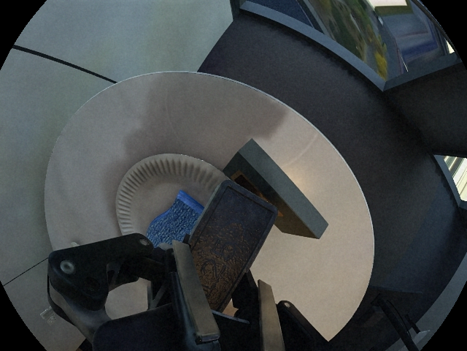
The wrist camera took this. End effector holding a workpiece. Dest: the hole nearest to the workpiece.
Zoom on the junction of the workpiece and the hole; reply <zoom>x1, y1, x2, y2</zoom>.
<zoom>120, 120, 330, 330</zoom>
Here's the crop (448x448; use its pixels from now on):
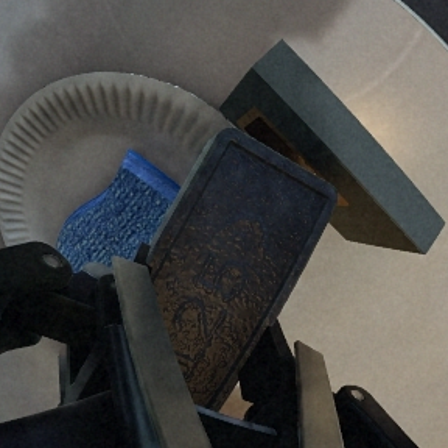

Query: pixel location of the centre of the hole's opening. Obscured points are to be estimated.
(289, 161)

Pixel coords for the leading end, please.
(274, 160)

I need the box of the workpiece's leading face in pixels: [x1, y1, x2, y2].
[216, 122, 341, 188]

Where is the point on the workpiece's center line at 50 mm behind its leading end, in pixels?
(212, 275)

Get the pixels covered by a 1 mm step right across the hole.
2.1

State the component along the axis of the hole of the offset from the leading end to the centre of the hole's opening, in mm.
12.7 mm

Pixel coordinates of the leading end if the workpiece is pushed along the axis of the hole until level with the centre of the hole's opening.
(295, 137)

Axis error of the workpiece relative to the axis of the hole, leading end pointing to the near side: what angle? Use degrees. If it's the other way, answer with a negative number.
+5

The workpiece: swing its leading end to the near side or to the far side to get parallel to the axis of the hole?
Far side

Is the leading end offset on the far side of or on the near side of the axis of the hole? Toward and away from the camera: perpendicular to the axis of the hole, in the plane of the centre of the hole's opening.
Near side

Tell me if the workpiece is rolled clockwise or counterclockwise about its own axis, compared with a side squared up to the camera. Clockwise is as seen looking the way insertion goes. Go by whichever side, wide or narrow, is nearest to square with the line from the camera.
Clockwise

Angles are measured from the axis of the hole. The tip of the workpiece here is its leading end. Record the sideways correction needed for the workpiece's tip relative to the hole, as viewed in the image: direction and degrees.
Right, 15°

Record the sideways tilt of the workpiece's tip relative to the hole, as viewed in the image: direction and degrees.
Left, 15°
